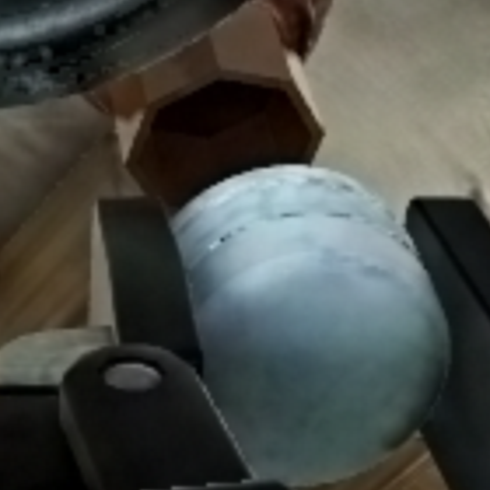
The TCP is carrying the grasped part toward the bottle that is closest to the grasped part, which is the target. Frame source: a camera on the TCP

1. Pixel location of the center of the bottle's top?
(224, 149)
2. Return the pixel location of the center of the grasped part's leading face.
(278, 283)
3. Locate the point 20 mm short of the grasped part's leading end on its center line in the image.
(314, 382)
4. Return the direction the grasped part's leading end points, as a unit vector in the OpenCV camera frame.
[-0.04, -0.48, 0.88]
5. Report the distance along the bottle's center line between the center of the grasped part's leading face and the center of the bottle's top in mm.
25 mm
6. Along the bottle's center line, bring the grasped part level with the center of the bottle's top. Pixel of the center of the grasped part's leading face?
(239, 145)
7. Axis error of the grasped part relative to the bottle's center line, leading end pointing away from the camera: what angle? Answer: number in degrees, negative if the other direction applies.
14
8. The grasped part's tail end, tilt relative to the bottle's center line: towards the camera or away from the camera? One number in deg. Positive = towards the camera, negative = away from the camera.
14
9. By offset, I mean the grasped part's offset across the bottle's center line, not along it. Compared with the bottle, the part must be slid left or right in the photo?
Left
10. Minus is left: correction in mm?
-2 mm
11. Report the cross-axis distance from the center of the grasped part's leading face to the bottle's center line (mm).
2 mm
